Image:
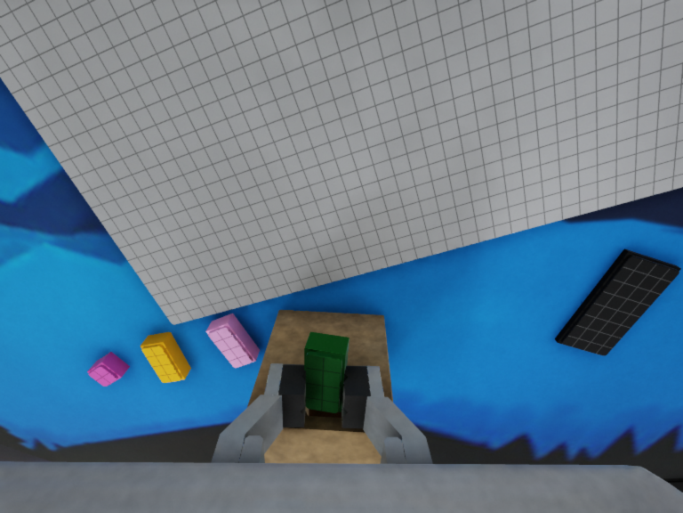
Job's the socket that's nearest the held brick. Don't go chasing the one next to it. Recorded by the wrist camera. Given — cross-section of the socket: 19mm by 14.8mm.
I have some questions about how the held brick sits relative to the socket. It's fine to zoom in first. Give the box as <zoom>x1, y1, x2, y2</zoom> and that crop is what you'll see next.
<zoom>250, 310, 400, 460</zoom>
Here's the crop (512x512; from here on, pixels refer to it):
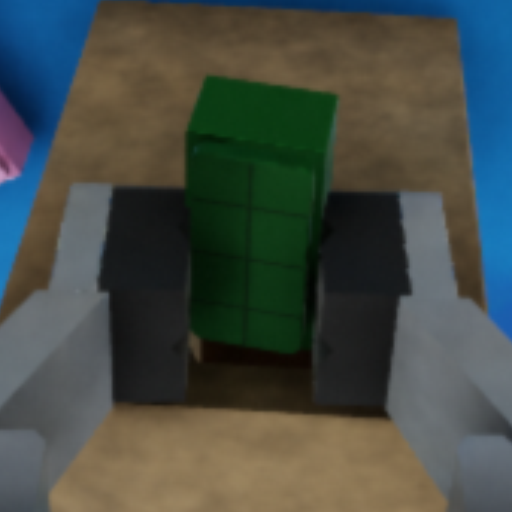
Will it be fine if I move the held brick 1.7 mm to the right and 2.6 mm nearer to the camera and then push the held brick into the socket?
No. That move goes the wrong way. Twist the held brick 7° anticlockwise, as seen from its back end. Move the held brick 1.7 mm to the right and 2.6 mm further from the camera. Then slide it straight in.
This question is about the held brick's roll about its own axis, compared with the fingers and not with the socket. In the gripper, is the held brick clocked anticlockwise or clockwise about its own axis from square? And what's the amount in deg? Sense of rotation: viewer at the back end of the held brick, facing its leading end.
Clockwise, 11°
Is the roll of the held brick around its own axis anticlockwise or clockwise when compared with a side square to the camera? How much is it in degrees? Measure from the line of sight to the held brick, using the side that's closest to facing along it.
Clockwise, 10°
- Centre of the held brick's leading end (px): (253, 315)
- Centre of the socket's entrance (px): (267, 315)
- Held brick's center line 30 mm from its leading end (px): (261, 129)
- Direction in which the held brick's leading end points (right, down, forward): [-0.05, 0.88, 0.47]
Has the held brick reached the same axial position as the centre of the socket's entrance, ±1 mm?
No
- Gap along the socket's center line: 3.2 mm
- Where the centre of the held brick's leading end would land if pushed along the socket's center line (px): (253, 333)
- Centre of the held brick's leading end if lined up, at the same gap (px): (267, 297)
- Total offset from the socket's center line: 3.1 mm
